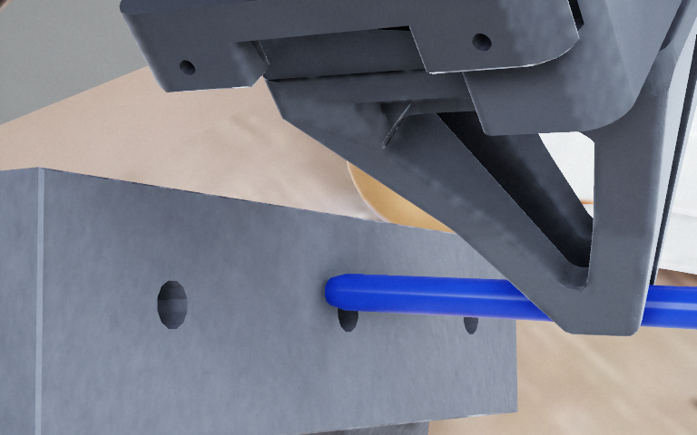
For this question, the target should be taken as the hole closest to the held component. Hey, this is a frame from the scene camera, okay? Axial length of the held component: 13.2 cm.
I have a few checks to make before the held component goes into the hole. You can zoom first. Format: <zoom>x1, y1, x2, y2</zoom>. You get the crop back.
<zoom>250, 210, 470, 430</zoom>
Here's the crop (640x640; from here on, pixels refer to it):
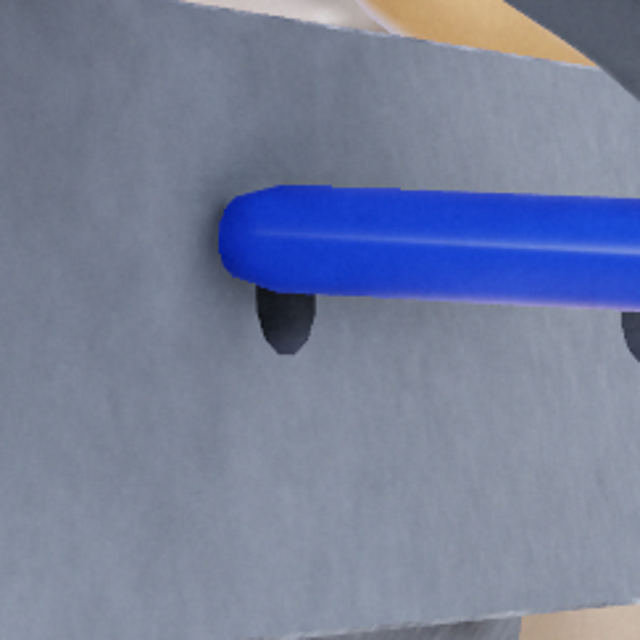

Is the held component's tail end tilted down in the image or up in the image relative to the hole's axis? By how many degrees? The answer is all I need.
down, 4°

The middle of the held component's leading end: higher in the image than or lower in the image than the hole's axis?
higher

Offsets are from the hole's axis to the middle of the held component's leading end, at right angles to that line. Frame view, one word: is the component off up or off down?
up

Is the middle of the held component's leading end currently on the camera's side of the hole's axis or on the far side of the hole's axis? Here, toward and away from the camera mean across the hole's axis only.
camera's side

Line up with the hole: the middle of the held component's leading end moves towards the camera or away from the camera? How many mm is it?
away, 8.0 mm

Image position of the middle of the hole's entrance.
[286, 296]

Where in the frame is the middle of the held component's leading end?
[239, 236]

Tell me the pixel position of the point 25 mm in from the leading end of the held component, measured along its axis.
[545, 251]

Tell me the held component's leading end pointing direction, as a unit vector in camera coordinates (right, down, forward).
[-0.86, -0.01, 0.52]

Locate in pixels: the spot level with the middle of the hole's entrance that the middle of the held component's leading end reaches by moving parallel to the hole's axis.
[228, 237]
